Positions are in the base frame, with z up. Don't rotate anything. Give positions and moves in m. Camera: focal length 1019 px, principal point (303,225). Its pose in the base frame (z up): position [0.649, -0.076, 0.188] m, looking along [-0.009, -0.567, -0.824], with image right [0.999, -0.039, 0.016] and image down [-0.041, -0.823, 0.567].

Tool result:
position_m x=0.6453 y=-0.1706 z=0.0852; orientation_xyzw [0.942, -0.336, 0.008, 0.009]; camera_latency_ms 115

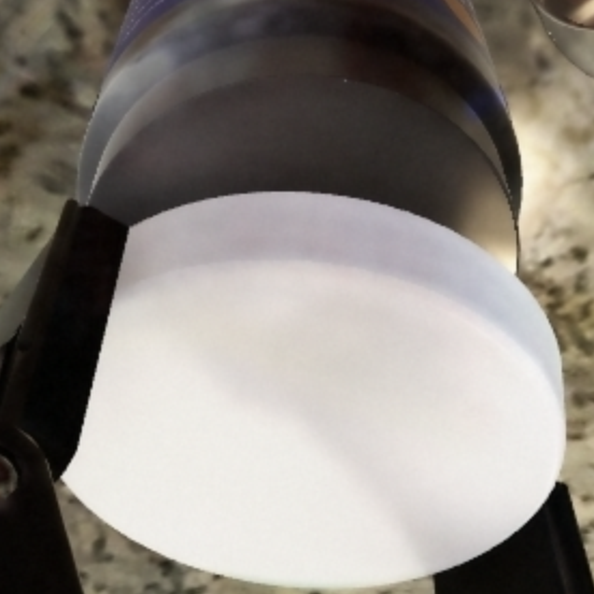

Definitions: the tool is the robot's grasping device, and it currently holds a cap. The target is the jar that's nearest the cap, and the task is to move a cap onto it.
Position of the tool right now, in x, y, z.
x=0.6453 y=-0.1706 z=0.0852
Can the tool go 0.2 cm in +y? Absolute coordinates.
x=0.6453 y=-0.1686 z=0.0852
